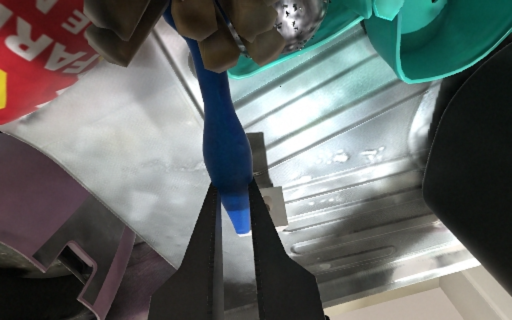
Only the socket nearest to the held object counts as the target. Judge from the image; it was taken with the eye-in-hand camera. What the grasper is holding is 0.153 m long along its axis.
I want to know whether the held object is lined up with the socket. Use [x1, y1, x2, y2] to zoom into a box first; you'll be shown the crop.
[180, 180, 300, 300]
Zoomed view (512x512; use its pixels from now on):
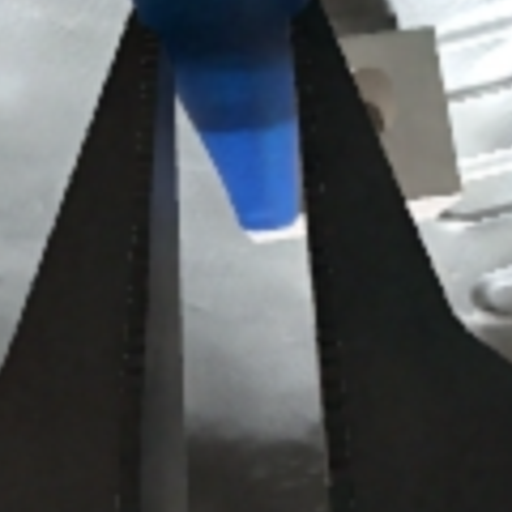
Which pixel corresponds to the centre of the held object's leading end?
(268, 213)
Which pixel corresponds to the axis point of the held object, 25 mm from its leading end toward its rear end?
(258, 170)
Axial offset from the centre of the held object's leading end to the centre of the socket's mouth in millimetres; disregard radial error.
Hard to tell when looking along the axis: roughly 5 to 23 mm. A look from the side would settle it.
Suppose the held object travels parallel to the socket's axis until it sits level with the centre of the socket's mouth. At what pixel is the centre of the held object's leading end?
(272, 222)
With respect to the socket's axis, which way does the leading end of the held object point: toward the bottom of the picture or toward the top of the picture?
Down
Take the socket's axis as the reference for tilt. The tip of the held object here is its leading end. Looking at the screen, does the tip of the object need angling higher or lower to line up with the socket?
Higher
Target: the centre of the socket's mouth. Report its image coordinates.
(351, 103)
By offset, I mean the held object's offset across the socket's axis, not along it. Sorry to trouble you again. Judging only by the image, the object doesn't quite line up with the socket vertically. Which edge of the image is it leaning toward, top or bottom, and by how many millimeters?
Bottom, 19.2 mm
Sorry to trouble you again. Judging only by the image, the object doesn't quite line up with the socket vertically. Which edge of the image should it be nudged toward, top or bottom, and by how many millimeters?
Top, 19.2 mm
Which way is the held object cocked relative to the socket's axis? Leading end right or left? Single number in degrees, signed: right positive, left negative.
0.7
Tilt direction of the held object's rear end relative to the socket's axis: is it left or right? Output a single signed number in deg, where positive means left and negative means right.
0.7
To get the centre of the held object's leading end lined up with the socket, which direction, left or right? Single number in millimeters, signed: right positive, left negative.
12.8
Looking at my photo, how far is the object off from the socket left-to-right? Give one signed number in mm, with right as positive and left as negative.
-12.8 mm
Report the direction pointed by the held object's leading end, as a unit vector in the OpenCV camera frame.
[0.00, 0.47, 0.88]
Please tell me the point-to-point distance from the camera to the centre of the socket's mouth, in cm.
17.1 cm
